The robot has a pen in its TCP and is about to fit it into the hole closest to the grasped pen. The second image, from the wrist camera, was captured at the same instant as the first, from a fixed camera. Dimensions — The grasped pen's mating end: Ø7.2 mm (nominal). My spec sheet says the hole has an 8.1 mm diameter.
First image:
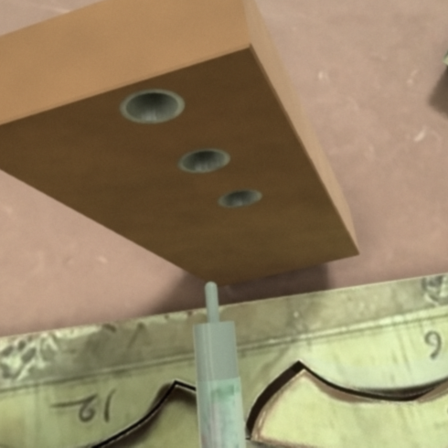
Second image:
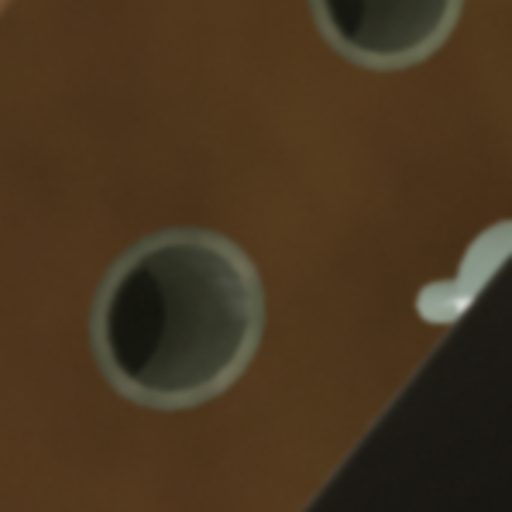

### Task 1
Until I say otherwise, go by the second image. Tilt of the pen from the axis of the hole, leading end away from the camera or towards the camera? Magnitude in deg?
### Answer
9° towards
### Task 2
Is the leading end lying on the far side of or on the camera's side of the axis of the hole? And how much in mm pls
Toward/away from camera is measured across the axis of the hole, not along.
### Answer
2.7 mm to the far side
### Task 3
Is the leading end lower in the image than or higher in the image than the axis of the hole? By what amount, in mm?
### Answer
0.1 mm higher
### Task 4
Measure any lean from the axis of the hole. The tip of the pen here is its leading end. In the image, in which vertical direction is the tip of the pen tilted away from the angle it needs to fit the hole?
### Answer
Down
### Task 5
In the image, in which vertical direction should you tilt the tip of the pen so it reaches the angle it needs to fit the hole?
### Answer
Up
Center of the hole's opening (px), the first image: (203, 161)
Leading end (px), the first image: (210, 281)
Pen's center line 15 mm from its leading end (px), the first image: (217, 369)
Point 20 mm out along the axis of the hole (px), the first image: (217, 262)
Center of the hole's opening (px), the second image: (178, 317)
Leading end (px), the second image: (425, 304)
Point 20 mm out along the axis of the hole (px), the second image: (351, 309)
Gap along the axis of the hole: 22.7 mm
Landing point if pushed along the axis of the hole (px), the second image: (225, 313)
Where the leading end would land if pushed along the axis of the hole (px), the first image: (195, 167)
